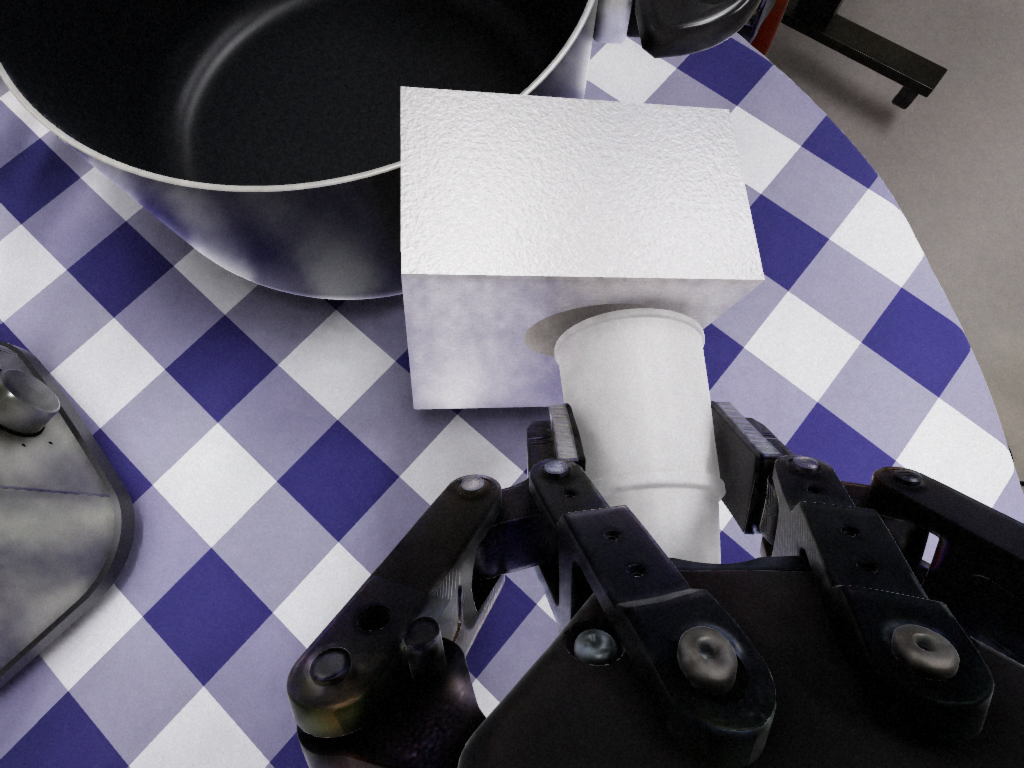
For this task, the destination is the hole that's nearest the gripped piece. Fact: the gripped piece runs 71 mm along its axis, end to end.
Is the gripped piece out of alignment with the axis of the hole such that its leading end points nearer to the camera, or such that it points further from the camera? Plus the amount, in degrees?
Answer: Further, 9°
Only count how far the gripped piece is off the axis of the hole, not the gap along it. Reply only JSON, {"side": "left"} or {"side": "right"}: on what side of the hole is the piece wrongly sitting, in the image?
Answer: {"side": "right"}
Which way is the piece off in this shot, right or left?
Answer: It's off to the right.
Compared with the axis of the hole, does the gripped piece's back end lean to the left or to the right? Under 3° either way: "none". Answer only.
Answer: none
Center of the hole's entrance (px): (599, 334)
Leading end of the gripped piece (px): (627, 345)
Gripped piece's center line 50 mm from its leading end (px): (647, 505)
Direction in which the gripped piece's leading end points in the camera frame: [-0.02, -0.91, 0.42]
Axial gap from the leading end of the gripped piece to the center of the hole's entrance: 5.2 mm
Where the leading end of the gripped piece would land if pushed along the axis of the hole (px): (625, 330)
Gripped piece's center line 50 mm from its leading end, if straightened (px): (648, 508)
